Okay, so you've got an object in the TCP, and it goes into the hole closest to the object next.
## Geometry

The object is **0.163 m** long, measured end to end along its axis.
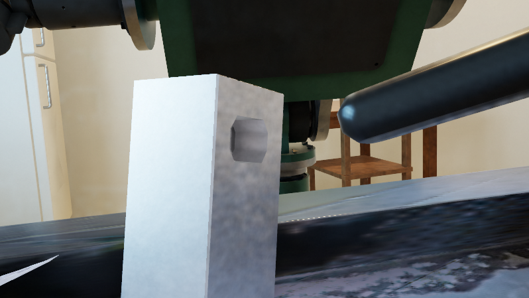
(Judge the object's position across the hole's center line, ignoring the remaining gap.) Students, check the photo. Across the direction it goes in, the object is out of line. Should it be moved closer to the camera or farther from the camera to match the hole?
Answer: Closer
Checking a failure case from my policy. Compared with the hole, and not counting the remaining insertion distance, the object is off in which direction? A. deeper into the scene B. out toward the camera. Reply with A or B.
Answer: A
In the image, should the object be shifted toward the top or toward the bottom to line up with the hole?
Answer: Toward the bottom
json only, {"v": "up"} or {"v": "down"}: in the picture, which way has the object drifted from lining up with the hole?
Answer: {"v": "up"}
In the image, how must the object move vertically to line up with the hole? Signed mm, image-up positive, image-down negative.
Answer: -4 mm
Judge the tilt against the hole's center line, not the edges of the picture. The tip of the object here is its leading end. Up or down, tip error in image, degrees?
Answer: Down 20°
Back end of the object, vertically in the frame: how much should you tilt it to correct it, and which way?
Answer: 20°, down
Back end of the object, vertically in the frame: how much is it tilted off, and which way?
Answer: 20°, up
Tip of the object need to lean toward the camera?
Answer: Yes
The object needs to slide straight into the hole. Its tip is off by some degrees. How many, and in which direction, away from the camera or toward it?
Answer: 2 degrees, away from the camera.
